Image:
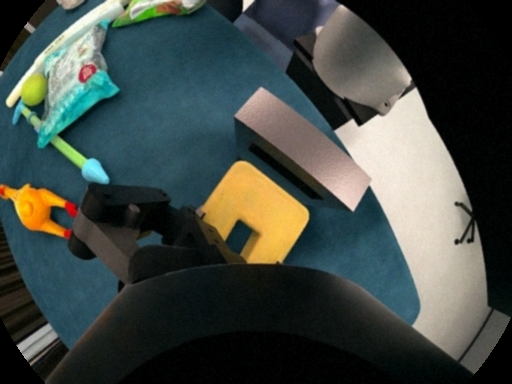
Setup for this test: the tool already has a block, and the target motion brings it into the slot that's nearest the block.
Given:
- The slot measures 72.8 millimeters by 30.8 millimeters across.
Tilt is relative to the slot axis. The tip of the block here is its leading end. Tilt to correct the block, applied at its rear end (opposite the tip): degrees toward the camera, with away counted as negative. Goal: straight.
-6°
